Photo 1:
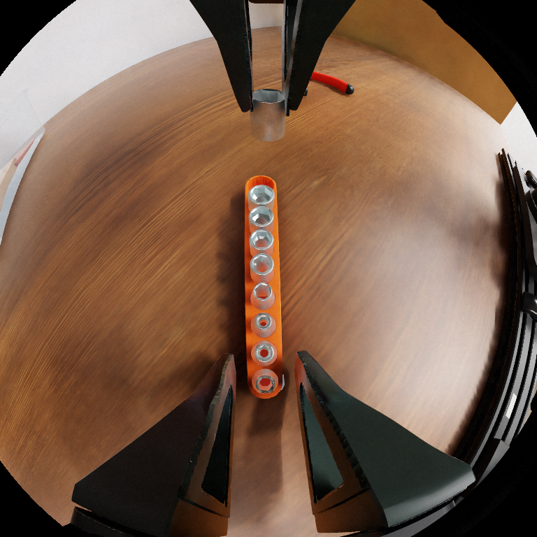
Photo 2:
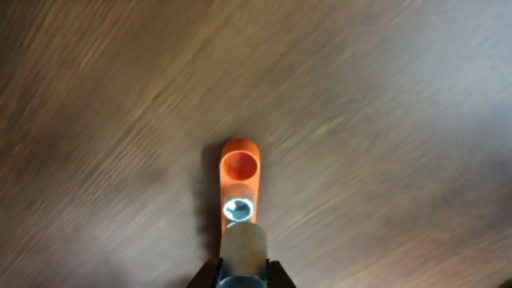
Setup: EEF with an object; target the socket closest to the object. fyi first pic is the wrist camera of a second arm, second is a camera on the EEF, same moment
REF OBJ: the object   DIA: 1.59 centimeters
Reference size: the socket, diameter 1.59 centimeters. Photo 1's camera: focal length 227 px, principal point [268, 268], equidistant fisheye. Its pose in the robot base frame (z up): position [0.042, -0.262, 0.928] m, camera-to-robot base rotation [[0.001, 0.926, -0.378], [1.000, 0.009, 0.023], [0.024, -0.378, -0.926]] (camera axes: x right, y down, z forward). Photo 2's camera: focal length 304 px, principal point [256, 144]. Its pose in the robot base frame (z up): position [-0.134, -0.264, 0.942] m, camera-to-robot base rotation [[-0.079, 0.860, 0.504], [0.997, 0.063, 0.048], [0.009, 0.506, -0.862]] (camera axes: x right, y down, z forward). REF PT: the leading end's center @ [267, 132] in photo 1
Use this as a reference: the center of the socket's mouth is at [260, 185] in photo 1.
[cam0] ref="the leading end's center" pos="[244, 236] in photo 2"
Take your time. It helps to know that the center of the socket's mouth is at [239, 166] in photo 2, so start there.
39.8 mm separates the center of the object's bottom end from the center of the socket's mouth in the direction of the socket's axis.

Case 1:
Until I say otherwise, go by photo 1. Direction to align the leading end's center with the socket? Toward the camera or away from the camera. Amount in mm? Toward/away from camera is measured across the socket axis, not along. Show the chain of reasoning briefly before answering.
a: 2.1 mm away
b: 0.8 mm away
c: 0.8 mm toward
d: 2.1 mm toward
Photo 1: leading end at [267, 132], socket at [260, 185]
Photo 2: leading end at [244, 236], socket at [239, 166]
Let g be the gap along the axis, d the offset away from photo 1's camera, and s the offset to the right in photo 1
s ≈ 3.2 mm
In photo 1 it looks 25.6 mm out along the axis: 0.68 g + 0.73 d - 0.01 s = 25.6
In photo 2 it looks 24.5 mm out along the axis: 0.57 g - 0.82 d - 0.01 s = 24.5
Solving: g = 40.0 mm, d = -2.1 mm
Answer: a
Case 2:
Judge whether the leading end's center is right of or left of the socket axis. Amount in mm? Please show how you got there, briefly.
Leading end at [267, 132], socket at [260, 185]
Gap along the axis ≈ 39.8 mm
Pushed straight in, it lands at [265, 188]
Its miss has a component of 5.3 px right
Scale that way ≈ 1.67 px/mm
Offset = 5.3 / 1.67 = 3.2 mm
Answer: 3.2 mm right
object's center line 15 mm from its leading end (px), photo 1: [268, 105]
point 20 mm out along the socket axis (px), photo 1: [260, 160]
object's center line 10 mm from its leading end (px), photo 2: [243, 260]
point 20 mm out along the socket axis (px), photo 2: [238, 194]
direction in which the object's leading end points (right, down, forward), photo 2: [-0.01, -0.51, 0.86]
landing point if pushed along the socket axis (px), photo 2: [246, 171]
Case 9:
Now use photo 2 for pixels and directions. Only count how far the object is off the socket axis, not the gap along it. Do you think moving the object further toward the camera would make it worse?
No
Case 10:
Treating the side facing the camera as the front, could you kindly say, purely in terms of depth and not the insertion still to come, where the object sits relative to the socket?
Behind it
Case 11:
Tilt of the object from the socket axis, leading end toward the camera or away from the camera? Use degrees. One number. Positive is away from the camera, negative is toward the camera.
0
